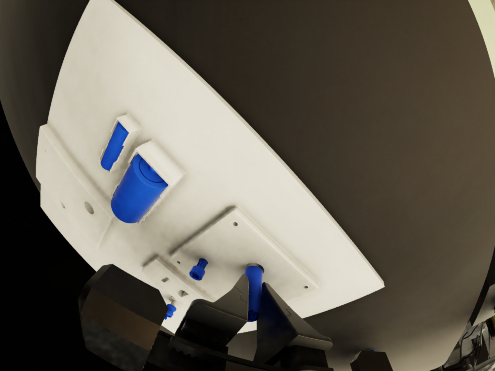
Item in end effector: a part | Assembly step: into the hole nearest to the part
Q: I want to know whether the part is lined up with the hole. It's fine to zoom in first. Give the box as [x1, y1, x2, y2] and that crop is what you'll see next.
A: [190, 220, 290, 320]
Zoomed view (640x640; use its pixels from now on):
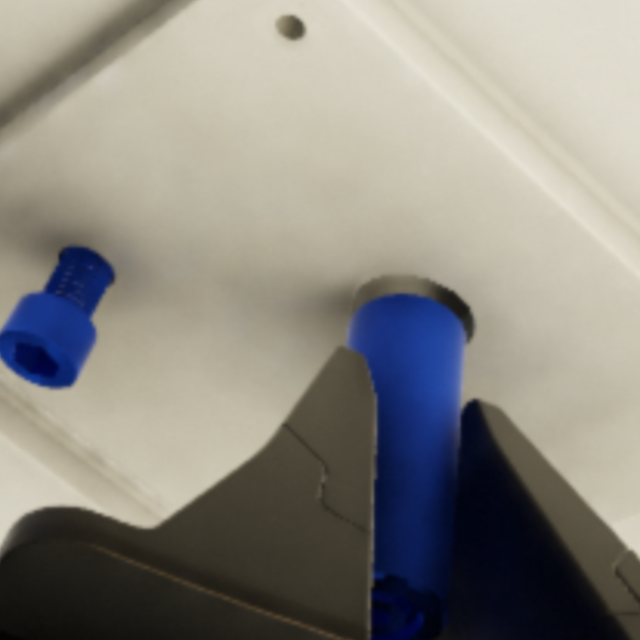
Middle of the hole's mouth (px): [412, 317]
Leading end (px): [406, 334]
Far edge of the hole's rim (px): [401, 353]
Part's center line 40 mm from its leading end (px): [381, 560]
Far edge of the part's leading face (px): [395, 374]
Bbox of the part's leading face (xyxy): [348, 291, 465, 375]
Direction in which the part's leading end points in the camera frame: [0.09, -0.36, 0.93]
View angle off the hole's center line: 51°
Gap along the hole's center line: 3.1 mm
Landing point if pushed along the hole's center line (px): [411, 318]
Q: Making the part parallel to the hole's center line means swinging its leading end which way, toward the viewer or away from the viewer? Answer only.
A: Toward
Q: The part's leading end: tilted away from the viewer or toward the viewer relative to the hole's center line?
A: Away
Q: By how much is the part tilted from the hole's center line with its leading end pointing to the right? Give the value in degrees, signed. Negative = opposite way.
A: -7
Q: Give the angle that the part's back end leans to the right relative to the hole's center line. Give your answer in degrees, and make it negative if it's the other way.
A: 7
